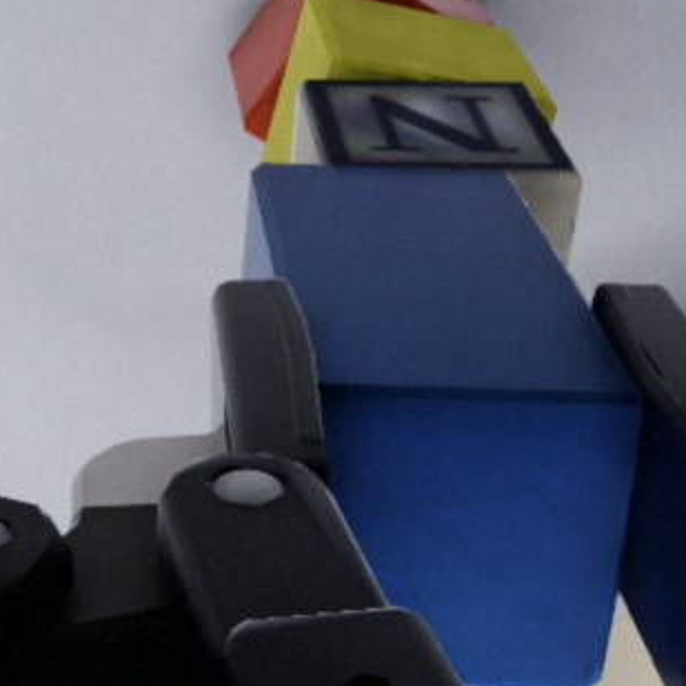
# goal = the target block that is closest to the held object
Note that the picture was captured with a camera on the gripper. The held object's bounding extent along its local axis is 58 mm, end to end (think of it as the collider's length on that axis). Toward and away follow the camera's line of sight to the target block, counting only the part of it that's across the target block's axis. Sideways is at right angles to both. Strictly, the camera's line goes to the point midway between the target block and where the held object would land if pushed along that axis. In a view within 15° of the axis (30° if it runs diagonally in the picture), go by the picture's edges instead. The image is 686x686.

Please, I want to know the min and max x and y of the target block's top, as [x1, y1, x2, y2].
[304, 167, 586, 399]

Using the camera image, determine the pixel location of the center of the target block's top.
(441, 287)

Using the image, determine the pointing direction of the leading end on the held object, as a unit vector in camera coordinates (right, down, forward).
[-0.03, -0.40, 0.92]

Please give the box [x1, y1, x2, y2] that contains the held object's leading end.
[230, 159, 513, 406]

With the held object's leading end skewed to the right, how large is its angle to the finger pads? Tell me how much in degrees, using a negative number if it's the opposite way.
0

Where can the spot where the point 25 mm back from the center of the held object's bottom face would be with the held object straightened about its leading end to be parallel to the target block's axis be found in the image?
(405, 400)

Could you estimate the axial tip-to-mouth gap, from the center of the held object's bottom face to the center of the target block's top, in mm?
4

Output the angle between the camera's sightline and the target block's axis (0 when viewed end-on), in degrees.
30

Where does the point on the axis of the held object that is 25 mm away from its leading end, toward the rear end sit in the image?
(401, 380)

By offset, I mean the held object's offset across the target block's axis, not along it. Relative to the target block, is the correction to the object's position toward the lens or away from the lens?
Away from the lens

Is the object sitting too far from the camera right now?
No

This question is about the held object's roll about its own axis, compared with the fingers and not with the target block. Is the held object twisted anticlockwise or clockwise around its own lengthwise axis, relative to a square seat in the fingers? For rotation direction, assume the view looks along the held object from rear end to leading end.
clockwise

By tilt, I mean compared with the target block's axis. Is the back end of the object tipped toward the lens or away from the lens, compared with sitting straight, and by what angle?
Toward the lens, 5°

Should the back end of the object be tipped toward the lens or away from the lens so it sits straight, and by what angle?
Away from the lens, 5°

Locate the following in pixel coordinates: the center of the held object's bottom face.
(368, 286)

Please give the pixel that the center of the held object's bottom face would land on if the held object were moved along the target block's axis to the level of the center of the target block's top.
(363, 270)

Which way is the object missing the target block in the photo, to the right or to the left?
It's missing it to the left.

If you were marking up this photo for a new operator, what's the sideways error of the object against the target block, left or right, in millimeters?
Left, 8 mm

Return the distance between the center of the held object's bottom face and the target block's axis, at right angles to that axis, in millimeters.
10
